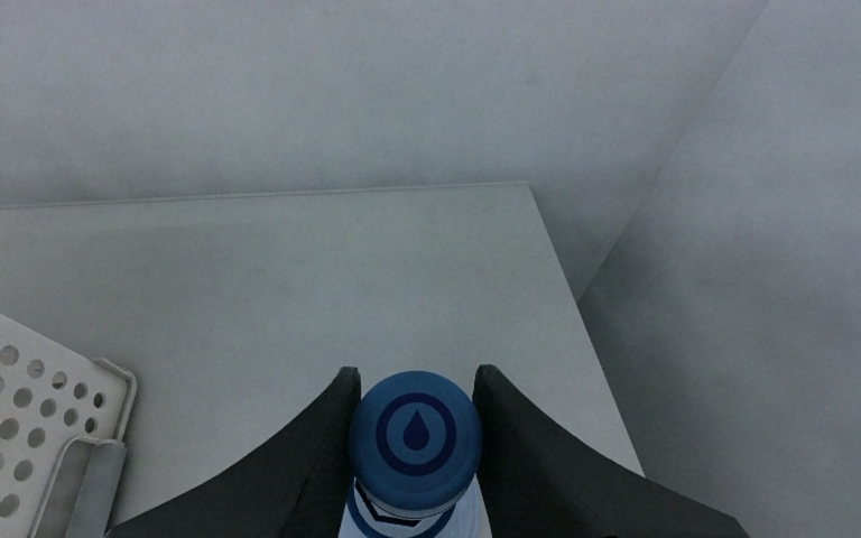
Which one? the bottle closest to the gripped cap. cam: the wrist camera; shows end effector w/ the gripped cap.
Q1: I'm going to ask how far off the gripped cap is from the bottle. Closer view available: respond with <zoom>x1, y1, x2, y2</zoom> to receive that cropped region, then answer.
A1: <zoom>280, 278, 540, 538</zoom>
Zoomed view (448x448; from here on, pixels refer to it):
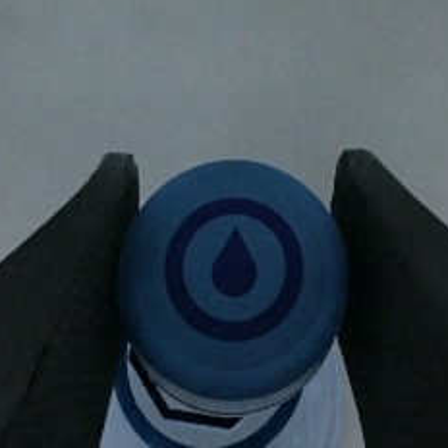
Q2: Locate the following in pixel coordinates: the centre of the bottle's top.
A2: (210, 334)
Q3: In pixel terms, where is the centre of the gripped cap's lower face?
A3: (232, 292)
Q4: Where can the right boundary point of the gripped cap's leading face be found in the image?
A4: (338, 293)
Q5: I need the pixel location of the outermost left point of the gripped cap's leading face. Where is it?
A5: (124, 290)
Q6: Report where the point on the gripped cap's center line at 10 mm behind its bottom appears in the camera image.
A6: (233, 272)
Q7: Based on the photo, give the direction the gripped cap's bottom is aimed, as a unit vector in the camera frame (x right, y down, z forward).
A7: [-0.05, 0.61, 0.79]
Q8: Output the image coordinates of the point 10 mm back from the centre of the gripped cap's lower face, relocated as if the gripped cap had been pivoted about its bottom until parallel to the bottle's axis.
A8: (233, 273)
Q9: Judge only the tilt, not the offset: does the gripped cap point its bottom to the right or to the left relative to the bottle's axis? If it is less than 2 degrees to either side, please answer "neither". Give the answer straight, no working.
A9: neither
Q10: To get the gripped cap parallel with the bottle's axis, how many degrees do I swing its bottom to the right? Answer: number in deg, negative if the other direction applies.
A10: 0
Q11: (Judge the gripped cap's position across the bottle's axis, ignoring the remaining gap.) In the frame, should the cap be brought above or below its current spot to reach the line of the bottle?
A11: Below
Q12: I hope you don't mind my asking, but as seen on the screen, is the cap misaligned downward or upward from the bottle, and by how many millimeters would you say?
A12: Upward, 3.6 mm
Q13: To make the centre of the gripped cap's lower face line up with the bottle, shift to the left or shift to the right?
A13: Left
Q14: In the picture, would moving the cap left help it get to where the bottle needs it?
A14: Yes
